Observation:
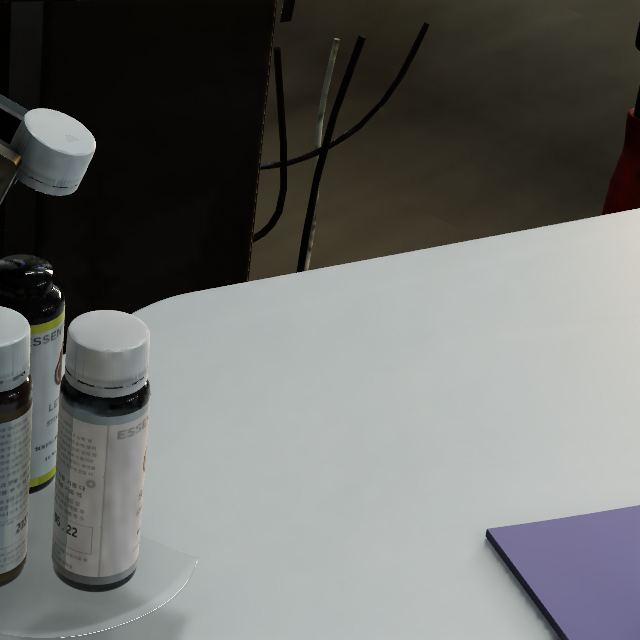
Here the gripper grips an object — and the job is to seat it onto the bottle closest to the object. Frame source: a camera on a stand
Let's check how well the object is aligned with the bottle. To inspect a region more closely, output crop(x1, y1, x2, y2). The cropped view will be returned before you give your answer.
crop(0, 70, 270, 340)
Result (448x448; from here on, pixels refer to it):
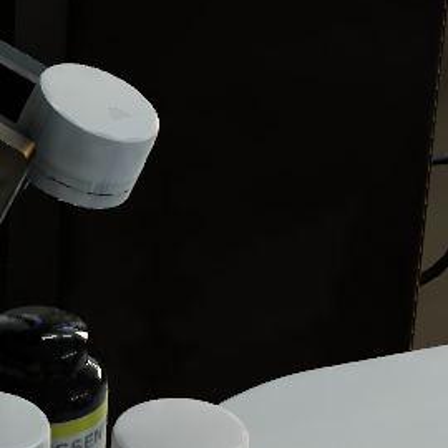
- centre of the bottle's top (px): (38, 330)
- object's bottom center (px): (68, 167)
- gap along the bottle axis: 26.1 mm
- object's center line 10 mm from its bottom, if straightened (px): (71, 113)
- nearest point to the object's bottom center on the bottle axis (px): (43, 190)
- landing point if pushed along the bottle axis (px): (63, 305)
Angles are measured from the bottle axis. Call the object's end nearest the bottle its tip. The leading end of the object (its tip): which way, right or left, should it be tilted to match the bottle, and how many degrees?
Right, 20°
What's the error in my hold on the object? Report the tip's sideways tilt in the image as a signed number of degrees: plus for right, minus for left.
-20°
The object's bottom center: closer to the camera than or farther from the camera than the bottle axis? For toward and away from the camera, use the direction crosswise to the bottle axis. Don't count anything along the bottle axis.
farther
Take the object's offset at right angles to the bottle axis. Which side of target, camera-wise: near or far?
Far.
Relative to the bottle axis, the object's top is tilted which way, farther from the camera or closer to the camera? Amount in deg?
closer, 5°
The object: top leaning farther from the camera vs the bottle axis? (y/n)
no
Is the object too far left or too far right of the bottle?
right
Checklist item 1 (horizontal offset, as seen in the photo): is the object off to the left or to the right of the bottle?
Right
